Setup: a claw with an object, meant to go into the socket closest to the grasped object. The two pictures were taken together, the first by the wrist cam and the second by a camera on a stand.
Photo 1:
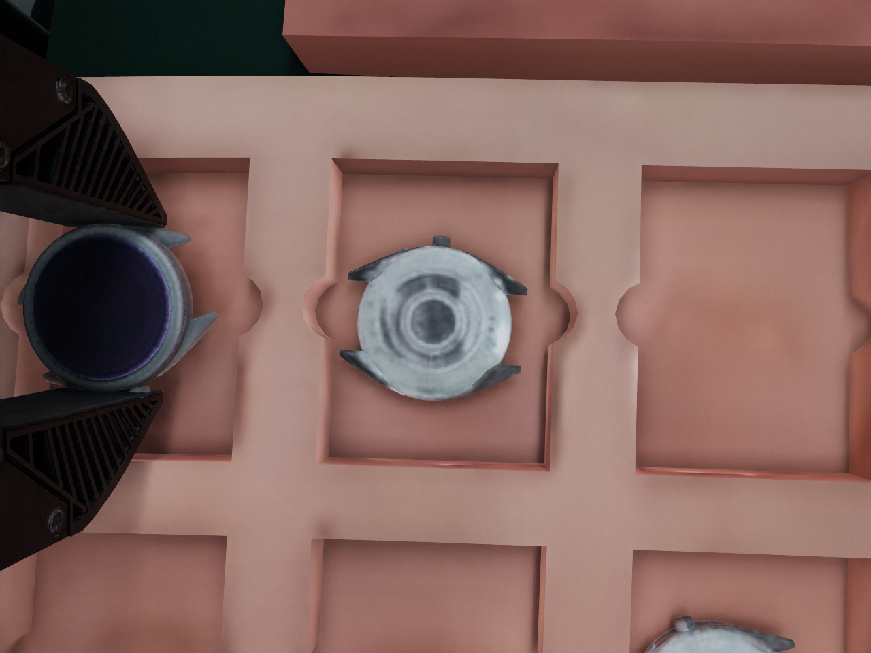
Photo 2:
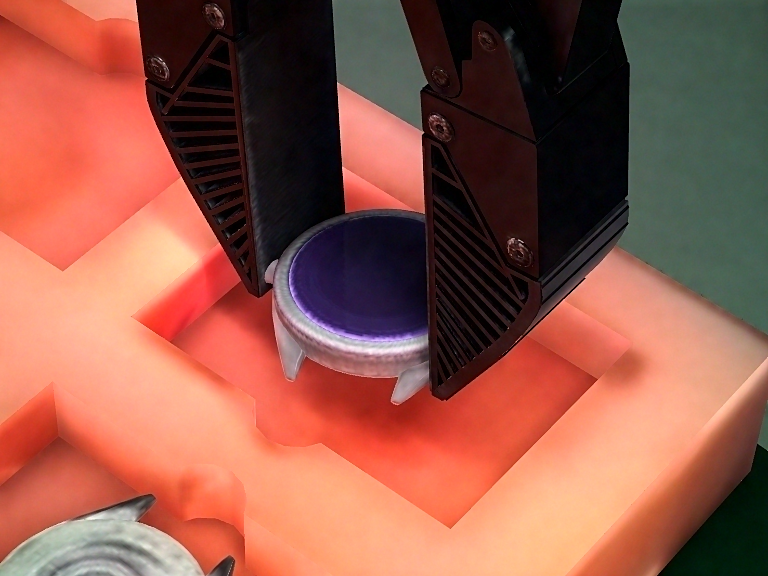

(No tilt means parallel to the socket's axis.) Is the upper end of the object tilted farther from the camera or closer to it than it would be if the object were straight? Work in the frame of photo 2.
farther
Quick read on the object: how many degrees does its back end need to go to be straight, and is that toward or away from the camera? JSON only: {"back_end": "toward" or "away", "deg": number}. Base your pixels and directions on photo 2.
{"back_end": "toward", "deg": 3}
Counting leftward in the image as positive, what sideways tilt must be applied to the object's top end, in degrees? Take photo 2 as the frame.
-2°
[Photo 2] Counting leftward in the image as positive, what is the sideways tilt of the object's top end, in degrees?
2°
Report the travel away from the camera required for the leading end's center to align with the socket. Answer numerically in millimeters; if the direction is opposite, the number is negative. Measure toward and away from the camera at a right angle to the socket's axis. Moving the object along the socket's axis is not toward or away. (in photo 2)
-1.0
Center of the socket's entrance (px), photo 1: (131, 307)
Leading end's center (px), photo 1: (121, 308)
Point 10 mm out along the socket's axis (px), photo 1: (112, 304)
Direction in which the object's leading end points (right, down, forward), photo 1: [0.08, -0.01, 1.00]
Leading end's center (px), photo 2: (383, 314)
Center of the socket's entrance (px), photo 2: (381, 330)
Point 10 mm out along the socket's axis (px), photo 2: (382, 294)
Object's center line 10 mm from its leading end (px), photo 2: (382, 275)
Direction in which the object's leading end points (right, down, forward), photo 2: [0.01, 0.74, 0.68]
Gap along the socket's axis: 3.5 mm
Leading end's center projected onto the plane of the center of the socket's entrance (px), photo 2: (382, 326)
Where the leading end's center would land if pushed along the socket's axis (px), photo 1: (127, 309)
